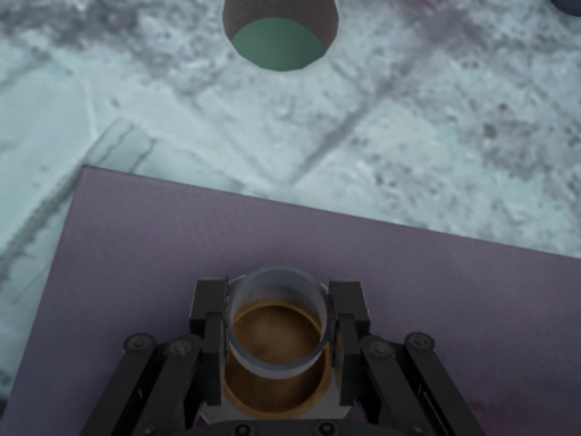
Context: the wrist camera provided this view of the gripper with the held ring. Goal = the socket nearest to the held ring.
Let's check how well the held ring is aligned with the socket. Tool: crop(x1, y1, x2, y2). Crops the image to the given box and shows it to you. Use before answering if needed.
crop(150, 146, 440, 436)
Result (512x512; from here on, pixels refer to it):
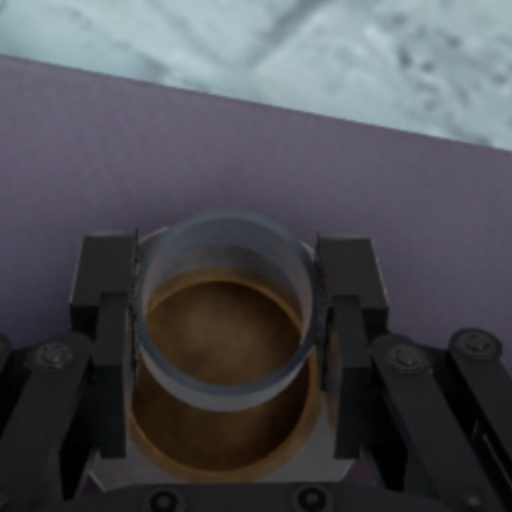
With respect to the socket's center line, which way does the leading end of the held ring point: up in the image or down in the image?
Down
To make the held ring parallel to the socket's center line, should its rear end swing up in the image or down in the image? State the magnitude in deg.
11° down
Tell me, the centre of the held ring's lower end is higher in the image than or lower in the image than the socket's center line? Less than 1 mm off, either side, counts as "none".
Higher
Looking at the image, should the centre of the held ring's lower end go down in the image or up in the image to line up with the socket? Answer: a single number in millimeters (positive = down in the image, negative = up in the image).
8.7
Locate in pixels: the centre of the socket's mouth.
(220, 374)
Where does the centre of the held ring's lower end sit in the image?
(224, 320)
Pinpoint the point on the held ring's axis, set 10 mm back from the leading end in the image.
(226, 305)
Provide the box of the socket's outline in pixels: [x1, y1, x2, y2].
[122, 276, 316, 476]
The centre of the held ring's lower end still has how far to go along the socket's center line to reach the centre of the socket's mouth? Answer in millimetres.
Can't tell exactly when looking along the axis: roughly 0 to 16 mm. A side view would help.
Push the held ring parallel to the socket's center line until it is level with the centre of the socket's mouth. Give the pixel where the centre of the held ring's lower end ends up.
(223, 322)
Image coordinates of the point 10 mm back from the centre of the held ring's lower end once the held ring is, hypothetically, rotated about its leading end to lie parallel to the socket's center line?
(227, 317)
